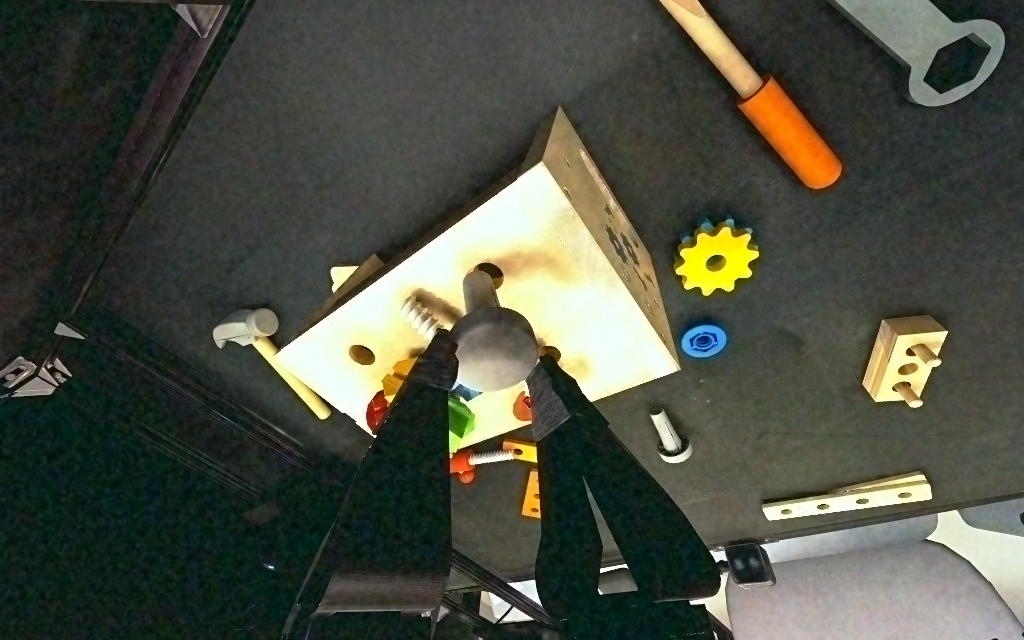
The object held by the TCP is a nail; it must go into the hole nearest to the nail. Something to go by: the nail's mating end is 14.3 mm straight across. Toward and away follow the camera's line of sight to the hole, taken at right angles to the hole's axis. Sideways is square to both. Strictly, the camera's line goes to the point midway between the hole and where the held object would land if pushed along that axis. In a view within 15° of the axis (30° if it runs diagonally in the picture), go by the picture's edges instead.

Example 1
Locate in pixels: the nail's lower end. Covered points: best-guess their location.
x=477, y=283
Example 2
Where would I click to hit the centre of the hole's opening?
x=487, y=277
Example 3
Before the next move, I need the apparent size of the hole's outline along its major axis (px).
33
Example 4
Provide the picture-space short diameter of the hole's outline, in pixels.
27
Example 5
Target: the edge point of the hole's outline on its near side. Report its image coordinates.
x=493, y=264
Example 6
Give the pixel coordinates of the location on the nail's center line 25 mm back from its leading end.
x=484, y=313
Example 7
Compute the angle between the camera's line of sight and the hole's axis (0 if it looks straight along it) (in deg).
33
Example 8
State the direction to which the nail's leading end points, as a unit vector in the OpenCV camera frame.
[-0.18, -0.56, 0.81]
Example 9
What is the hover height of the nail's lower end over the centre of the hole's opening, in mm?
6
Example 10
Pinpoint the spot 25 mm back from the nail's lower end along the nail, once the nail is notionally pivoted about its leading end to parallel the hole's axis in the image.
x=464, y=315
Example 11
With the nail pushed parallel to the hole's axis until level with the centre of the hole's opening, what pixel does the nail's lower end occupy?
x=480, y=276
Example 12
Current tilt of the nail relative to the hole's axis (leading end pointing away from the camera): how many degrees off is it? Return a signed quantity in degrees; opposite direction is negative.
9
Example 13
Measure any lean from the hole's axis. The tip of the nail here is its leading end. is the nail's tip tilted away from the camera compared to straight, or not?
yes
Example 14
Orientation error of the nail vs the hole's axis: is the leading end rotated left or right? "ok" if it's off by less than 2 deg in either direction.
left
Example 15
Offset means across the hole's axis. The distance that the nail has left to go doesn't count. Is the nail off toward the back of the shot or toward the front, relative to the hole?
Toward the back
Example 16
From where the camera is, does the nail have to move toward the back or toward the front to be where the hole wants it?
front
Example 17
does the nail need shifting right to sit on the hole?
yes
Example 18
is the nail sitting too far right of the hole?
no
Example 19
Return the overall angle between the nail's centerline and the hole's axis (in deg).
19
